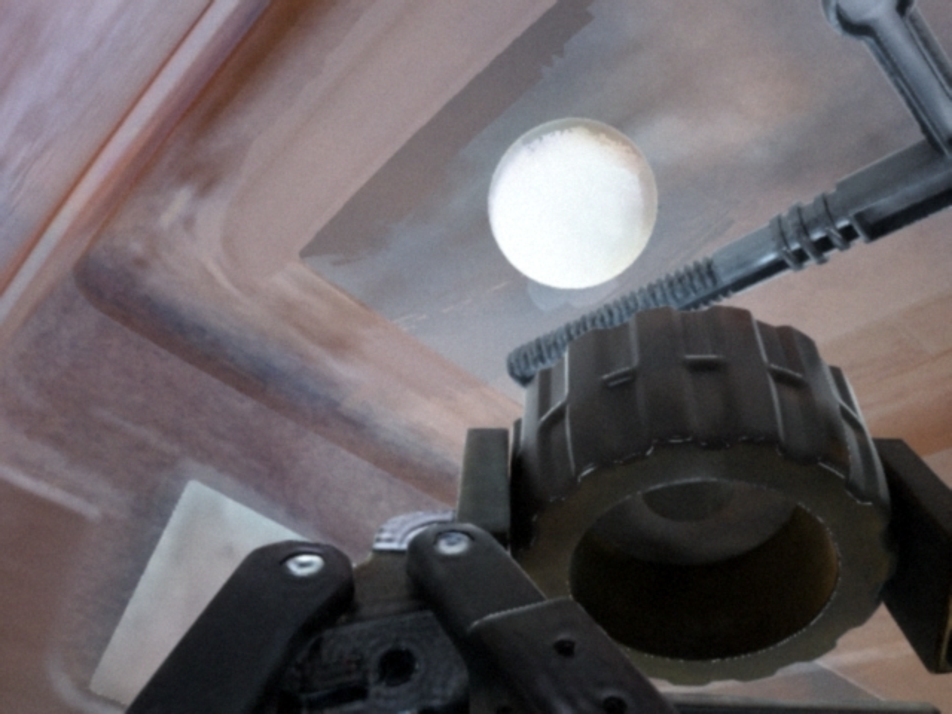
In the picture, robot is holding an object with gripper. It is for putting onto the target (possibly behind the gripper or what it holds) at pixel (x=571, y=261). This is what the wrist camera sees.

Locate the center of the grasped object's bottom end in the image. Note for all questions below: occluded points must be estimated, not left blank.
(680, 443)

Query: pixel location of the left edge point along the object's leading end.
(512, 449)

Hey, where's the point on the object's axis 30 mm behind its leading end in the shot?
(699, 570)

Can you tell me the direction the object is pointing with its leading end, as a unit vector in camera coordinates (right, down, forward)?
[0.08, -0.58, 0.81]

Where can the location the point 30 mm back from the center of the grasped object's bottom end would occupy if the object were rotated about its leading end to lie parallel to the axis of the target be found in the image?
(692, 596)

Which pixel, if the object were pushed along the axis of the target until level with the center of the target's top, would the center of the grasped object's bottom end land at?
(668, 287)

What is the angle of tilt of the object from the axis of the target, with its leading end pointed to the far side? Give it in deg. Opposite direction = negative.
14

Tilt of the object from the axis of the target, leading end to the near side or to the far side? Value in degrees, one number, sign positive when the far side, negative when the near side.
14

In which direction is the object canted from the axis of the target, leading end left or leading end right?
Left

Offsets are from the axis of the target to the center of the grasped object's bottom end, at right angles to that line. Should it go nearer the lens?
Yes

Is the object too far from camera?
Yes
